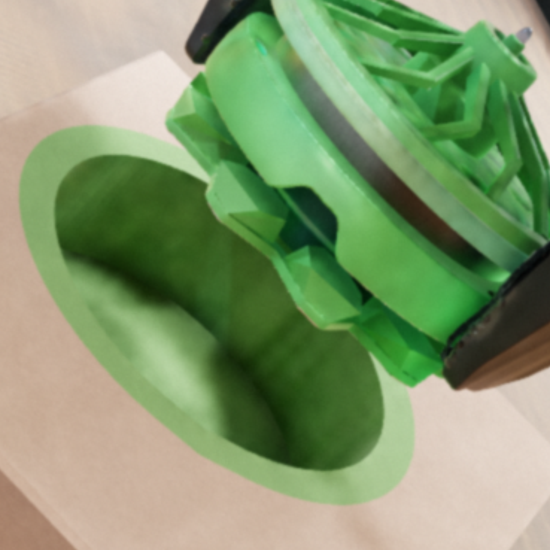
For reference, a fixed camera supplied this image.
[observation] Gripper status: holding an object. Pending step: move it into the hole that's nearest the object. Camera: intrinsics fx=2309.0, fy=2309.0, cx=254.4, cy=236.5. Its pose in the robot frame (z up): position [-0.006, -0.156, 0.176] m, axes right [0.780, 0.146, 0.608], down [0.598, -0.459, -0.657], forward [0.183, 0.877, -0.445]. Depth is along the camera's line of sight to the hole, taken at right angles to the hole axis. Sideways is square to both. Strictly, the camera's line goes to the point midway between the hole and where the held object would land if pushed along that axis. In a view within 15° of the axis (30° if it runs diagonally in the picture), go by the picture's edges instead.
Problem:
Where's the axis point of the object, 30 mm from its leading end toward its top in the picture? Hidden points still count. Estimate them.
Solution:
(479, 77)
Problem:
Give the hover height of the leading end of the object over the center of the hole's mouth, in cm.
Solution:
1.28 cm
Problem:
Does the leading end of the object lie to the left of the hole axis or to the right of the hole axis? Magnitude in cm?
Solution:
right, 0.17 cm
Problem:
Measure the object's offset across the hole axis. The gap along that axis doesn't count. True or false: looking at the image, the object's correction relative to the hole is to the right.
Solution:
False
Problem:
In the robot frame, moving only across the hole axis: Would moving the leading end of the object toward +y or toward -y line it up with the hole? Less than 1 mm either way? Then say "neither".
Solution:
-y
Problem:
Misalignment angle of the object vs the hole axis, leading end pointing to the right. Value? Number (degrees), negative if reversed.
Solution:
-3
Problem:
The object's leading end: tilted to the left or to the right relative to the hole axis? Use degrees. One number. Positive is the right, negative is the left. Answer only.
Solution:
-3
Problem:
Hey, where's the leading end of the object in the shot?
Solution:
(305, 241)
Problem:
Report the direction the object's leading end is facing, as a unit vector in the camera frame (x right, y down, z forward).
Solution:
[-0.70, 0.66, 0.27]
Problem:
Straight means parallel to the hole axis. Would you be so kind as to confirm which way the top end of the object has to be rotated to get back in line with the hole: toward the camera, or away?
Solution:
Toward
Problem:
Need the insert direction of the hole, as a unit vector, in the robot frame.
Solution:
[0.00, 0.00, -1.00]
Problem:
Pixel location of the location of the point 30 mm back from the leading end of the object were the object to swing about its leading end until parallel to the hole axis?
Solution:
(460, 76)
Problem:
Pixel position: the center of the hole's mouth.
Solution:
(224, 307)
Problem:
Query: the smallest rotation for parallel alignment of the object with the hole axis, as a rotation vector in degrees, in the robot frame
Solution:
[10, -6, 0]
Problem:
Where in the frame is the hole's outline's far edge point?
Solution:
(286, 241)
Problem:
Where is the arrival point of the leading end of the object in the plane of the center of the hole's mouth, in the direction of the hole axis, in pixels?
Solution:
(243, 307)
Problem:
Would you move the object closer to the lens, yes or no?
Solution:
Yes
